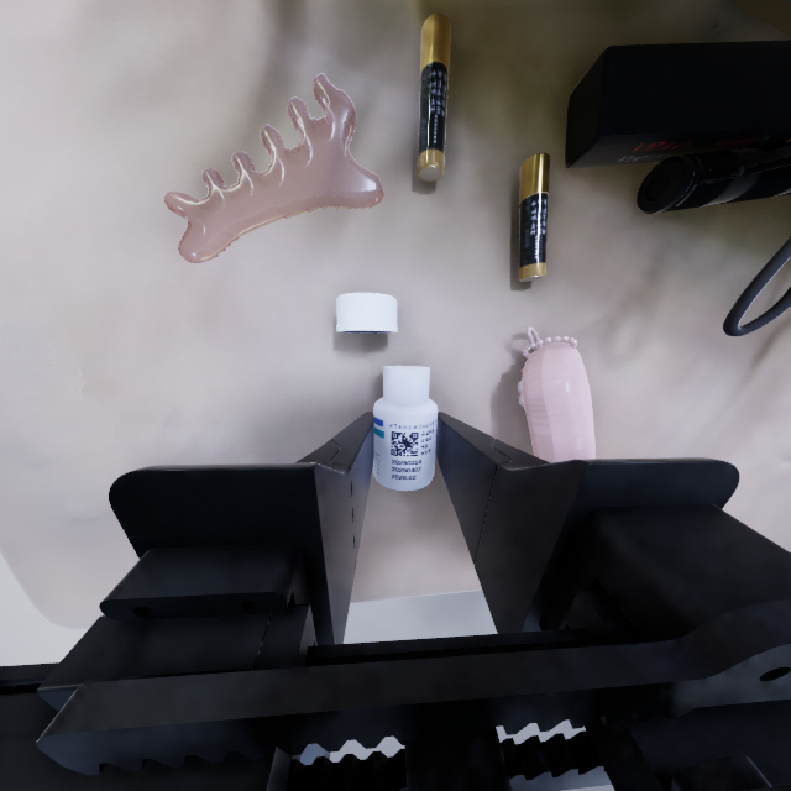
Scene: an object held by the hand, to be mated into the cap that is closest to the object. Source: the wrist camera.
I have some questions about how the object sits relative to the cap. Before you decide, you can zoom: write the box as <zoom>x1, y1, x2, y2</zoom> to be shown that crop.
<zoom>270, 280, 520, 530</zoom>
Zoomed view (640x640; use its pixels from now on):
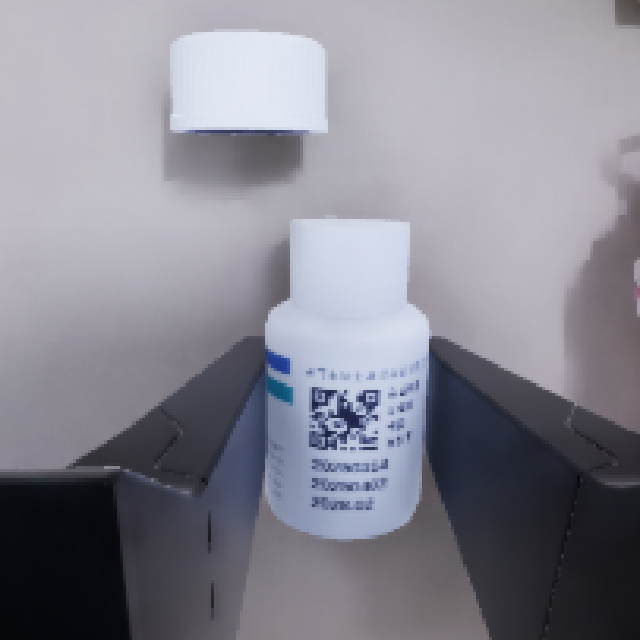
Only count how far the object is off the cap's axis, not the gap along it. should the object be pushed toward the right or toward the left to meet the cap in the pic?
toward the left
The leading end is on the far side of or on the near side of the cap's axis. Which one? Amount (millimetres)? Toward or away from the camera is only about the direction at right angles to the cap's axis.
Hard to tell from this view: probably between 13.0 mm to the near side and 11.0 mm to the far side. I'd look again from closer, or from another side.
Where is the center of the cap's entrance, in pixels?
(250, 131)
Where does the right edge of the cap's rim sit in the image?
(316, 132)
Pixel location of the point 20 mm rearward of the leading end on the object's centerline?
(346, 343)
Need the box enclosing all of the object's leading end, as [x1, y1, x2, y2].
[291, 218, 409, 226]
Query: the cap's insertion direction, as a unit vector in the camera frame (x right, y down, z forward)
[0.01, -0.98, -0.21]
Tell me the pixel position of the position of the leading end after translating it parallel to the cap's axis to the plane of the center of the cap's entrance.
(352, 132)
